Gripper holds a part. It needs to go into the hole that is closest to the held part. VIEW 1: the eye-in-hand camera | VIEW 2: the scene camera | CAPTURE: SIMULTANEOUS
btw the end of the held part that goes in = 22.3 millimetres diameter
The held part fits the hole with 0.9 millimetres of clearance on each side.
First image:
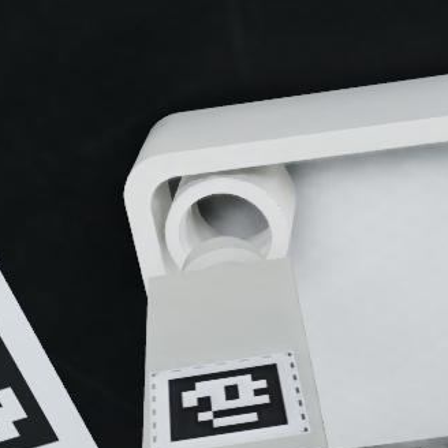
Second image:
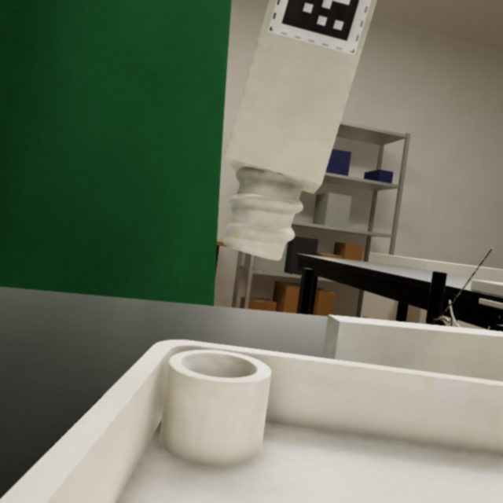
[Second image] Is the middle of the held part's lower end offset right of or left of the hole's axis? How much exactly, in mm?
Right, 5.8 mm
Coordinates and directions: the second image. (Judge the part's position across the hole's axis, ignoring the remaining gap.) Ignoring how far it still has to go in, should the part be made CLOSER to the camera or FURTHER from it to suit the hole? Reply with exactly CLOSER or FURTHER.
CLOSER
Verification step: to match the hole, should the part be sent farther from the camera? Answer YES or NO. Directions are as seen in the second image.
NO
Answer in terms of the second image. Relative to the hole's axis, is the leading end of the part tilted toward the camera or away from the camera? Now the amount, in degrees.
Away, 1.3°
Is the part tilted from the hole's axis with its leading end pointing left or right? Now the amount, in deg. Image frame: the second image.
Left, 9.0°
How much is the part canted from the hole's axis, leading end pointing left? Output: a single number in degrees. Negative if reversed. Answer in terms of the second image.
9.0
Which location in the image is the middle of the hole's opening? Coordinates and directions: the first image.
[224, 236]
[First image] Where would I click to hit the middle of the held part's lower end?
[224, 273]
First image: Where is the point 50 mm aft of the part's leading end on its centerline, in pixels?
[234, 388]
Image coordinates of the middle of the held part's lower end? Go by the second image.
[251, 252]
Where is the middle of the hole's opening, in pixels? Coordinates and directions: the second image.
[219, 364]
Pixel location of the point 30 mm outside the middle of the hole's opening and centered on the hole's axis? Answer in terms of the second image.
[231, 271]
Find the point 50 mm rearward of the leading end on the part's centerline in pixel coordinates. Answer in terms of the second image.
[294, 105]
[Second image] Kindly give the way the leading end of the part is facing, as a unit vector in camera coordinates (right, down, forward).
[-0.28, 0.96, 0.06]
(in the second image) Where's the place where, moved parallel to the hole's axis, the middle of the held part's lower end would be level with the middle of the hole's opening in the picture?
[237, 360]
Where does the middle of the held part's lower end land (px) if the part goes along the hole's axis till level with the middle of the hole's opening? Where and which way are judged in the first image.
[240, 209]
